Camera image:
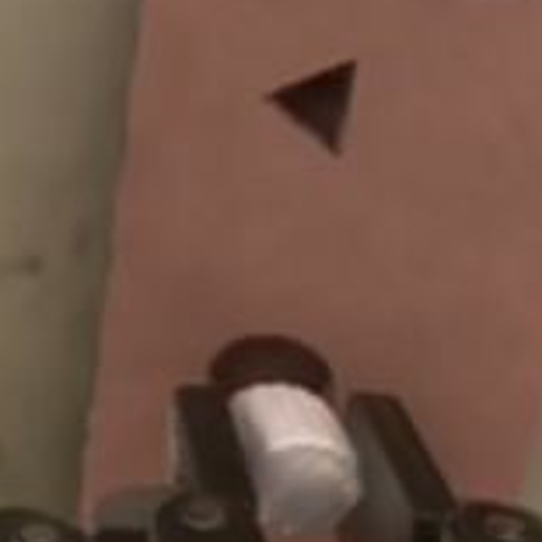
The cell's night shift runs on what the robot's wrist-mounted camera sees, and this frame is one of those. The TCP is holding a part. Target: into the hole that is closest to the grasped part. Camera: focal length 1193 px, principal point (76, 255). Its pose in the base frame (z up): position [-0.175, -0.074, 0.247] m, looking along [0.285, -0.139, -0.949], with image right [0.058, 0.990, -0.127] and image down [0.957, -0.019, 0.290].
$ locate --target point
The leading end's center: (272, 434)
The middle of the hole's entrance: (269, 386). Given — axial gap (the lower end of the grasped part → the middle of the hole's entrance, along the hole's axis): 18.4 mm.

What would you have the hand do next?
Tilt the part's back end 12° left, pivoting on its leading end. Then push it straight in.
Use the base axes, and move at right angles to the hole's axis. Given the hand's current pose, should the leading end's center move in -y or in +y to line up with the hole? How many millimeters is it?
0 mm
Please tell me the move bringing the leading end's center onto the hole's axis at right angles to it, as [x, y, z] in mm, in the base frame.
[0.3, 0.0, 0.0]
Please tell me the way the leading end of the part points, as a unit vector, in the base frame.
[-0.01, -0.21, -0.98]
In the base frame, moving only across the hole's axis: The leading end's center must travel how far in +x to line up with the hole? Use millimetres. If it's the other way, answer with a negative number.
0
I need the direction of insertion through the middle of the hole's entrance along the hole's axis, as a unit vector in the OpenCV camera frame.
[0.13, -0.29, 0.95]
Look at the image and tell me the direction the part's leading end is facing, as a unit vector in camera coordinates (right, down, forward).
[-0.08, -0.29, 0.95]
